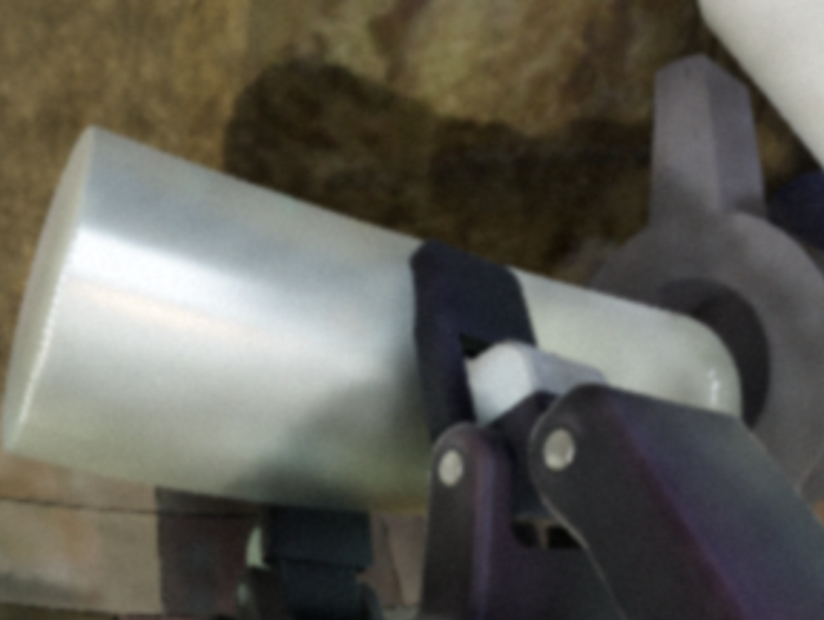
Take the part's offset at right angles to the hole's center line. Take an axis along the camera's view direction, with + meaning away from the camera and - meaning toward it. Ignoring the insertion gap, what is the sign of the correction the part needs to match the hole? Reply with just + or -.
-
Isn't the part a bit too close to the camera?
No
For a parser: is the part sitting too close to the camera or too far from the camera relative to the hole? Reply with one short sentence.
It is too far from the camera.
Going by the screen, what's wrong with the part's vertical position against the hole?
It's low
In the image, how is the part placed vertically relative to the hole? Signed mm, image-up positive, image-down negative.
-10.6 mm
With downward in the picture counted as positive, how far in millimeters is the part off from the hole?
+10.6 mm
